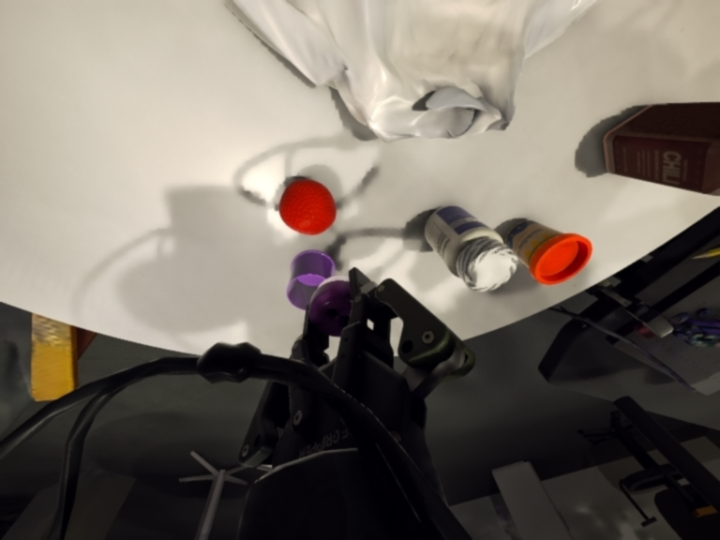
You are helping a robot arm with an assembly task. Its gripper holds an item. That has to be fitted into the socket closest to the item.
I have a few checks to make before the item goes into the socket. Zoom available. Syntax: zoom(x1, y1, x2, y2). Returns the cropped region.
zoom(280, 190, 440, 350)
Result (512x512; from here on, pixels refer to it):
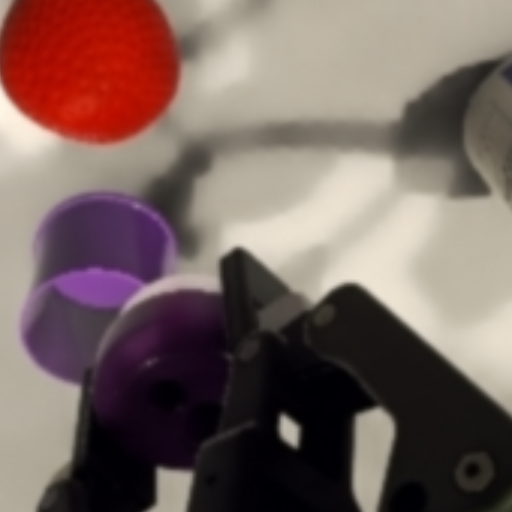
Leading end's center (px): [192, 340]
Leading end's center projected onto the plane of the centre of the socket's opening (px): [189, 292]
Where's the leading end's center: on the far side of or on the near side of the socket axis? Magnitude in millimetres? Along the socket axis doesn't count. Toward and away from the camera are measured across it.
Near side, 14.6 mm
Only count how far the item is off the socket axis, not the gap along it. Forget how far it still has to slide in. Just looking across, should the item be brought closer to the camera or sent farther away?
farther away
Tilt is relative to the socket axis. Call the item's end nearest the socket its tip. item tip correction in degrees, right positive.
-3.7
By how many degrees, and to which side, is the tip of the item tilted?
3.7° to the right
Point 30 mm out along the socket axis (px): [89, 405]
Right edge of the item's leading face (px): [268, 344]
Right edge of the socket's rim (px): [169, 332]
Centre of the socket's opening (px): [97, 331]
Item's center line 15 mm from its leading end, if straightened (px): [194, 379]
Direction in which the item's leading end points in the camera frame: [-0.05, -0.49, 0.87]
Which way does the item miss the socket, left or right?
right
